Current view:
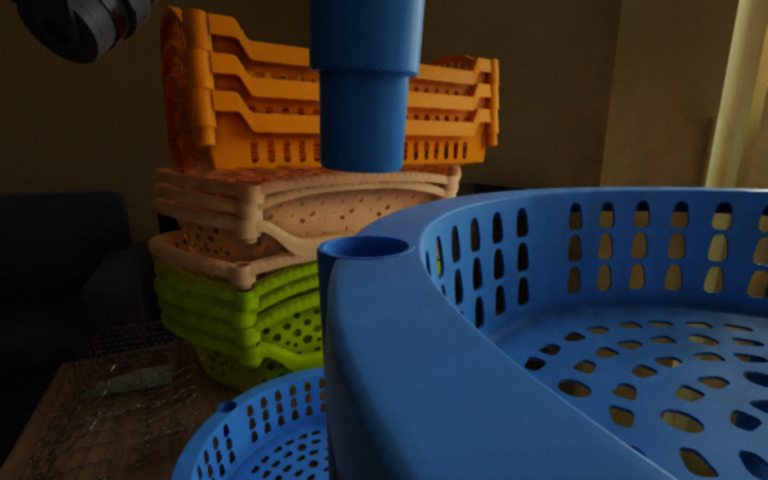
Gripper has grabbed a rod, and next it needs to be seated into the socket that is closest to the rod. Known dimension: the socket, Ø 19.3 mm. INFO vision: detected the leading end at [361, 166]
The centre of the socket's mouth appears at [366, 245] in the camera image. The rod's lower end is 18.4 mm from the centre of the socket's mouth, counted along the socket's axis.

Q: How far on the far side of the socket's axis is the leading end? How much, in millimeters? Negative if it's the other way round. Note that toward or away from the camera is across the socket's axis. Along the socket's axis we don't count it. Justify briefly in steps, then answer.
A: Leading end at [361, 166], socket at [366, 245]
Gap along the axis ≈ 18.4 mm
Pushed straight in, it lands at [362, 251]
Its miss has a component of 5.8 px to the near side
Scale that way ≈ 1.11 px/mm
Offset = 5.8 / 1.11 = 5.2 mm
=> -5.2
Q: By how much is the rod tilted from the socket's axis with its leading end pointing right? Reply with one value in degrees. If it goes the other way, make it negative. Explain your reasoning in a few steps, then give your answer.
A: Leading end at [361, 166]
20 mm back along its center line: [365, 63]
If it were straight, that would be at [359, 64]
The difference has a component of 5.2 px right
At about 5.11 px/mm, that's 5.2 / 5.11 = 1.0 mm
Its rear end leans asin(1.0 / 20) = 3° that way, so its leading end points left
=> -3
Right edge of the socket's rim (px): [408, 244]
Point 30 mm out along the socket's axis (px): [364, 110]
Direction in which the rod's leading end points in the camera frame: [-0.05, 0.95, 0.31]
